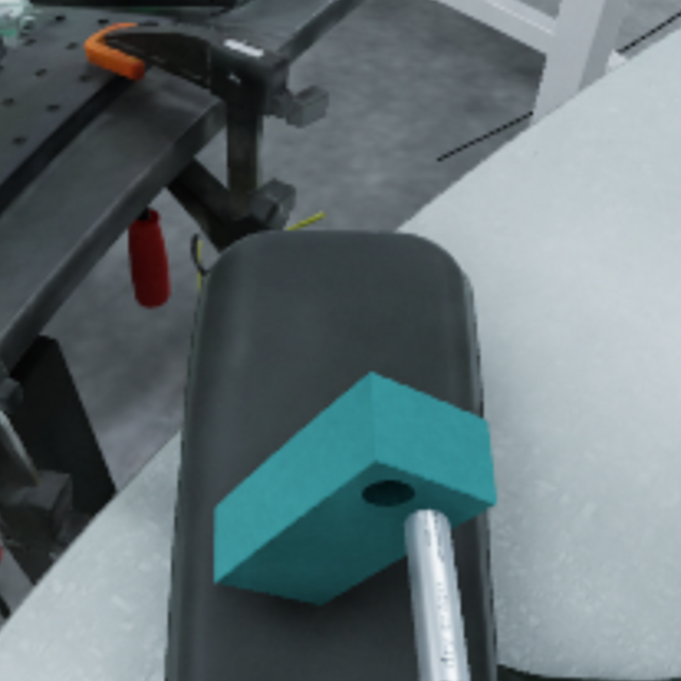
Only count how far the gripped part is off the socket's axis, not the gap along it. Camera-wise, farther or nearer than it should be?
Farther

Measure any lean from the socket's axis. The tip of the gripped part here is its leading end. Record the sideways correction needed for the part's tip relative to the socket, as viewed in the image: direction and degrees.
Right, 2°

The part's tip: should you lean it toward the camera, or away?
toward

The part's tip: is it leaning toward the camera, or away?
away

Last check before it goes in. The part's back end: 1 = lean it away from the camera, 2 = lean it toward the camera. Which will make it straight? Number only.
1

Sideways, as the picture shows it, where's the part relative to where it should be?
Too far right

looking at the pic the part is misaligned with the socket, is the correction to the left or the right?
to the left

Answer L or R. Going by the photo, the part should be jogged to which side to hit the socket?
L
